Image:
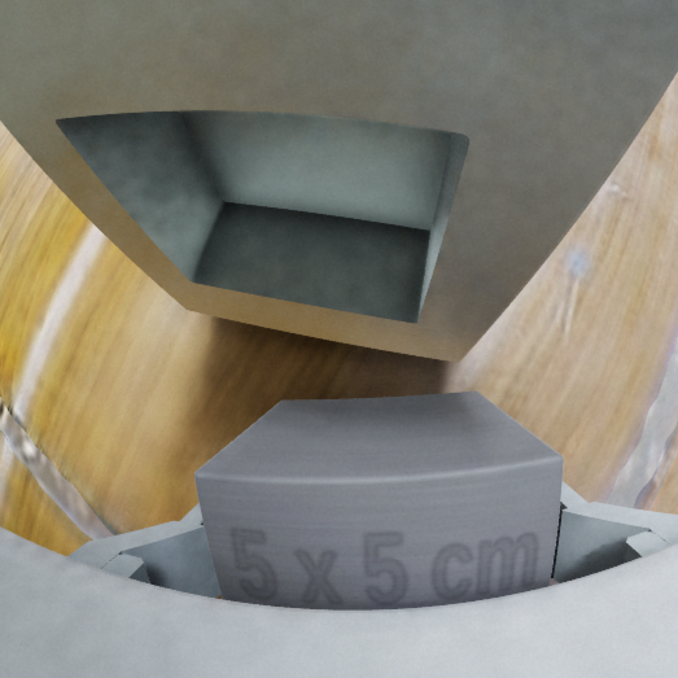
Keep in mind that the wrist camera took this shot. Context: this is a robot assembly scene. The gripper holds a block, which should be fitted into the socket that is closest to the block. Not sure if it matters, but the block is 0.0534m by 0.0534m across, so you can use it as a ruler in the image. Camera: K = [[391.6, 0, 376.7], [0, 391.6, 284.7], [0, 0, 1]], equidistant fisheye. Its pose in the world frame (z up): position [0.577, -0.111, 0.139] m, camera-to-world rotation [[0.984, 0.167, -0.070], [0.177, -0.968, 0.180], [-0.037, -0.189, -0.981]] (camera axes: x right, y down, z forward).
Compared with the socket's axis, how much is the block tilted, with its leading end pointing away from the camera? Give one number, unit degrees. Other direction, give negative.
-17
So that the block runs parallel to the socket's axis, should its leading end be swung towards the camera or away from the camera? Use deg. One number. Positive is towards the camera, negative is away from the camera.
-17
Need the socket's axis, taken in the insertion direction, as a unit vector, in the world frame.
[0.00, 0.97, -0.23]
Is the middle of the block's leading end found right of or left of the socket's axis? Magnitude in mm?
28 mm right
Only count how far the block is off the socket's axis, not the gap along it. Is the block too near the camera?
No
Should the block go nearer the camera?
Yes
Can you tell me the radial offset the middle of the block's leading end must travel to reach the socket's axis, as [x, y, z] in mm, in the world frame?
[-24.3, 5.3, 22.5]
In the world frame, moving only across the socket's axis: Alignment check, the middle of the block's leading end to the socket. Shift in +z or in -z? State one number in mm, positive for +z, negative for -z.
23
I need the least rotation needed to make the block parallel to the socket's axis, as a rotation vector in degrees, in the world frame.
[-20, -3, -13]
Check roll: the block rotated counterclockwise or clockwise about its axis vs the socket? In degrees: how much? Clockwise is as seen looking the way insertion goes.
1° clockwise
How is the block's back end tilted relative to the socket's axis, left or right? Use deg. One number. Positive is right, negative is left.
16
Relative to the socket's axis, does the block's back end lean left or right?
Right
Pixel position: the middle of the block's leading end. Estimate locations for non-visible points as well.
(378, 424)
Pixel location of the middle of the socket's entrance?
(263, 239)
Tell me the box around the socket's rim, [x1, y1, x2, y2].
[53, 119, 471, 324]
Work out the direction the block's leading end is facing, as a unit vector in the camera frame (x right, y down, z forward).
[-0.05, -1.00, 0.08]
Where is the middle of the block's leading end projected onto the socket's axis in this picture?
(220, 378)
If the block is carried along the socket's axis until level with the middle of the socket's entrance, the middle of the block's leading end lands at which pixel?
(398, 311)
